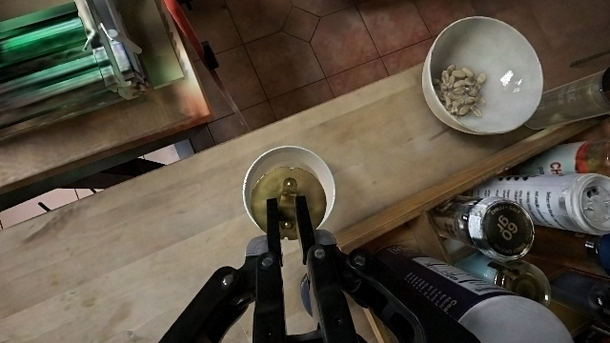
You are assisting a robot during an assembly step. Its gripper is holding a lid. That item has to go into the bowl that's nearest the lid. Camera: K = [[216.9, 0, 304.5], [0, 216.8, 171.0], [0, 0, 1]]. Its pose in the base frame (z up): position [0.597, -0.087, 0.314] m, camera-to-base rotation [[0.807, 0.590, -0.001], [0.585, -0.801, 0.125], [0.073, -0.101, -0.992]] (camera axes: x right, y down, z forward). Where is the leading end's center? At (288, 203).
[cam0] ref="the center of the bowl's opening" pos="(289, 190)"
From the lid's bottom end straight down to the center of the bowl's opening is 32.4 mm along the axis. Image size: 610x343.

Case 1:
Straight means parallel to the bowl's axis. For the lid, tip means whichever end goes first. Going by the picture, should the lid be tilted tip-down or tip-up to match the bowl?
tip-down

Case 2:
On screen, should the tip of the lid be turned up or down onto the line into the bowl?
down

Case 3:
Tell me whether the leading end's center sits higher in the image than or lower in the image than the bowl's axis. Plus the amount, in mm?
10 mm lower

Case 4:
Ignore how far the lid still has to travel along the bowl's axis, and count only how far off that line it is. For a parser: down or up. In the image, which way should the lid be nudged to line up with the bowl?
up

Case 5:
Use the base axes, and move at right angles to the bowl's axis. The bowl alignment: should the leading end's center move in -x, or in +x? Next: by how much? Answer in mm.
5 mm -x

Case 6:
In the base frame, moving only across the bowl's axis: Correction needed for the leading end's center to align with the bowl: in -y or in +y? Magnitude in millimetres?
9 mm +y

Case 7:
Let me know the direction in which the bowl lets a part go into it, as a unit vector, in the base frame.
[0.00, 0.00, -1.00]

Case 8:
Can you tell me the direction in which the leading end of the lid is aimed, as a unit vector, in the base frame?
[-0.09, 0.19, -0.98]
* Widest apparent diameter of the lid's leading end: 76 px
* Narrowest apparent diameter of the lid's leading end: 73 px
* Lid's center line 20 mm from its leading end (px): (287, 211)
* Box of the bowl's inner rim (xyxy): [245, 147, 333, 236]
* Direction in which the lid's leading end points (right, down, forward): [-0.04, -0.11, 0.99]
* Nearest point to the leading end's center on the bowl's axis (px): (290, 190)
